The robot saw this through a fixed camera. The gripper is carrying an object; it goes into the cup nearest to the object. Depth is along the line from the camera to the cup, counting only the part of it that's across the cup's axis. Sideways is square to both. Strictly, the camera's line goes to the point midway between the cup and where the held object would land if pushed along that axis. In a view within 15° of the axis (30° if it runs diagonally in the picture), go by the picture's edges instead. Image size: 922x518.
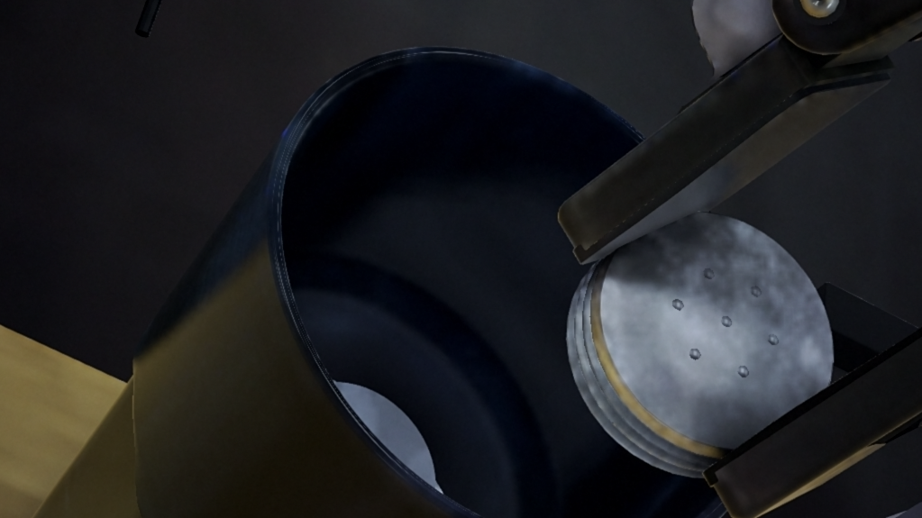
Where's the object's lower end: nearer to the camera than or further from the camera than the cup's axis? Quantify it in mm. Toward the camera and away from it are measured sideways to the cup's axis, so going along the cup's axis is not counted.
Nearer, 19.3 mm
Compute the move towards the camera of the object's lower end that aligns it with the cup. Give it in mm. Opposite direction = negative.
-19.3
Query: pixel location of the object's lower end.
(686,355)
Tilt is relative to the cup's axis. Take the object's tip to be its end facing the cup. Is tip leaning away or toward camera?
away
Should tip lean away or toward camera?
toward
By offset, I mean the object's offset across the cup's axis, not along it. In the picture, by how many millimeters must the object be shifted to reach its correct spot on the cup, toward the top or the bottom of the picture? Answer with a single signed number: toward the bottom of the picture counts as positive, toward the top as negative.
-18.8 mm
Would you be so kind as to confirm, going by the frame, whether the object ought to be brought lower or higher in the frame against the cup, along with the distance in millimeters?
Higher, 18.8 mm
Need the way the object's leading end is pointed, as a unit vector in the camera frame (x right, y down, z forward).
[-0.37, 0.42, 0.83]
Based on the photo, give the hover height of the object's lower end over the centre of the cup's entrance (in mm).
30.7 mm
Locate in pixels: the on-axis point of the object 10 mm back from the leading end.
(723,323)
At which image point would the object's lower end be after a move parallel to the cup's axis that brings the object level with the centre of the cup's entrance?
(547,470)
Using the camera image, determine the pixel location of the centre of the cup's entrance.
(531,289)
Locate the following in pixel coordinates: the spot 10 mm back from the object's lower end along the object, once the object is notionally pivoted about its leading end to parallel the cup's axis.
(735,314)
